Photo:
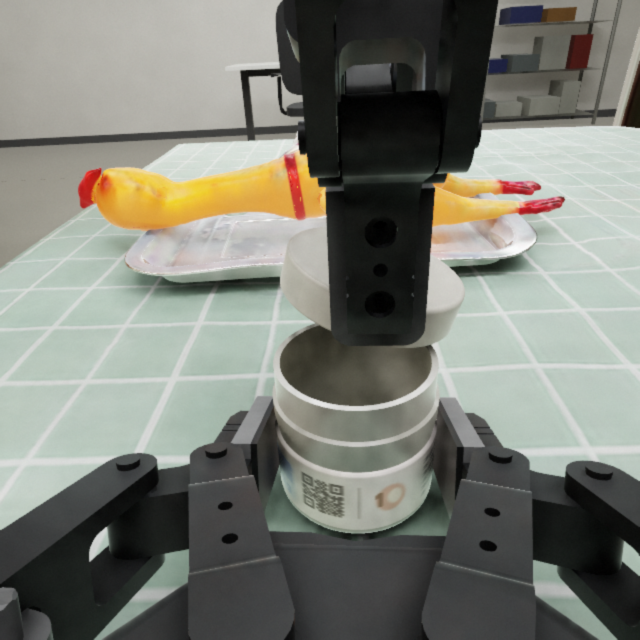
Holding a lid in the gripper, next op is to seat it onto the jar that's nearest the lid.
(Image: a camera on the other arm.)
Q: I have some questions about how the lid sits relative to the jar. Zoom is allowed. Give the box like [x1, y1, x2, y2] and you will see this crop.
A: [210, 200, 480, 470]
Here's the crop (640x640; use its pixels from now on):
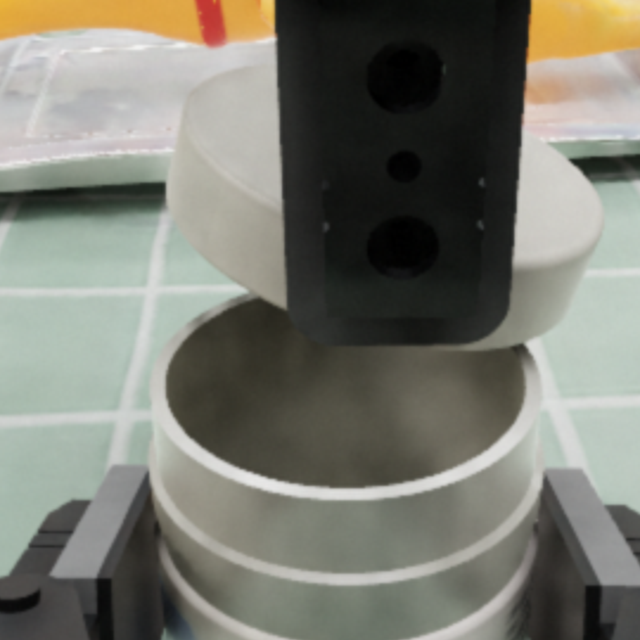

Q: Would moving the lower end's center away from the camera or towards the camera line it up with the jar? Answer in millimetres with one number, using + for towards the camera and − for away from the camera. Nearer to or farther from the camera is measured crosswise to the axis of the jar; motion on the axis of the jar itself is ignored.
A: 18.0

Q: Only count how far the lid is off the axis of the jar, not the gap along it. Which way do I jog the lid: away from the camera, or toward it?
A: toward

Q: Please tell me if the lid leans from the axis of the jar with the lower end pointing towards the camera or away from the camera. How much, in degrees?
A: 0°
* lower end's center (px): (370, 229)
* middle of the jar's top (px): (343, 372)
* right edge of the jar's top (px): (541, 373)
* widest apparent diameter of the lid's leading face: 423 px
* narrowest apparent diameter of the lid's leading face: 186 px
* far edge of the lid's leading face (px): (368, 147)
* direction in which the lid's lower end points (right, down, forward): [-0.22, 0.84, 0.50]
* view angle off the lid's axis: 64°
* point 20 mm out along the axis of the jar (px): (341, 220)
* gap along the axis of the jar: 9.8 mm
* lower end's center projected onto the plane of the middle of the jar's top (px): (370, 295)
